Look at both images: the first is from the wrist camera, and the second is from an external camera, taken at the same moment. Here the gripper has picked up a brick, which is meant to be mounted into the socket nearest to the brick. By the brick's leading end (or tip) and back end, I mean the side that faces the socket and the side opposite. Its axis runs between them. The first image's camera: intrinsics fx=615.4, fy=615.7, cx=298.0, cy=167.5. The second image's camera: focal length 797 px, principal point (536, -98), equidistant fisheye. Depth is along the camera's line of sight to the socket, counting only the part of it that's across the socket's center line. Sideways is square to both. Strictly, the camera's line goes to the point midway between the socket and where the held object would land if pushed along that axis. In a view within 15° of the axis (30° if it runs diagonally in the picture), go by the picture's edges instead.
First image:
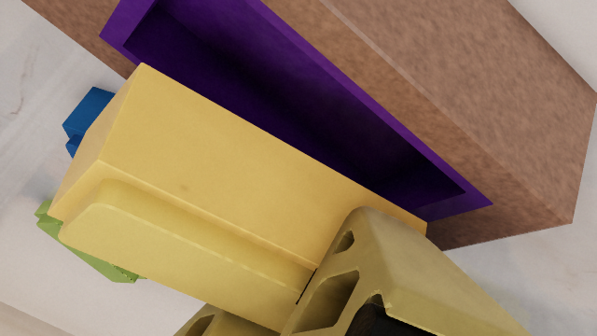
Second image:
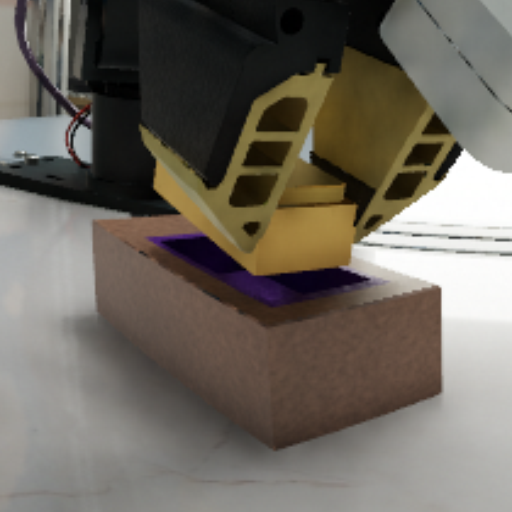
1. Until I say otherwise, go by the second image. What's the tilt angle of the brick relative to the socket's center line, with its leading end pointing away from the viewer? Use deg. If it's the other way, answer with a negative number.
7

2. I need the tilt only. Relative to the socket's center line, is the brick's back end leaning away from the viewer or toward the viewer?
Toward

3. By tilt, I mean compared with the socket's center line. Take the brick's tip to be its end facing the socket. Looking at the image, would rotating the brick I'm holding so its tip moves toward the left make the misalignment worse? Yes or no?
Yes

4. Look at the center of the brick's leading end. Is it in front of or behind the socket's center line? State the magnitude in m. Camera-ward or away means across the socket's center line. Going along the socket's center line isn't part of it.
0.005 m in front

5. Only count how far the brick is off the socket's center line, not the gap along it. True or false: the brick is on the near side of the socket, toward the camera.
True

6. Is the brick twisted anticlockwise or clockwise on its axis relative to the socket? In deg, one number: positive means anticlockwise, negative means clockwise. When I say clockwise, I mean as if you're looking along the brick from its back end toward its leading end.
0

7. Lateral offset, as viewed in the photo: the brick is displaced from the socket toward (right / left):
Left

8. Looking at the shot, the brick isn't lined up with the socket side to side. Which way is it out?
Left
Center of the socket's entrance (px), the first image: (288, 116)
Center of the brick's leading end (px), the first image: (257, 176)
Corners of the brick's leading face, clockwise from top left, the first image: (141, 60), (428, 222), (334, 253), (86, 131)
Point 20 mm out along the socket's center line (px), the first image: (245, 194)
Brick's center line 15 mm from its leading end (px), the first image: (237, 244)
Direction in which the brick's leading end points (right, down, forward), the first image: [0.22, -0.84, 0.49]
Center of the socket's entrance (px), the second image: (257, 261)
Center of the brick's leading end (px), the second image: (244, 226)
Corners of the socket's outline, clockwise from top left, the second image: (158, 240), (249, 231), (373, 279), (268, 300)
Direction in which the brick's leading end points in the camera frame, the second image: [-0.19, 0.98, -0.11]
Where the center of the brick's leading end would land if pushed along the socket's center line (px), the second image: (245, 265)
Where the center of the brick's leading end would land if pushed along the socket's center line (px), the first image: (282, 132)
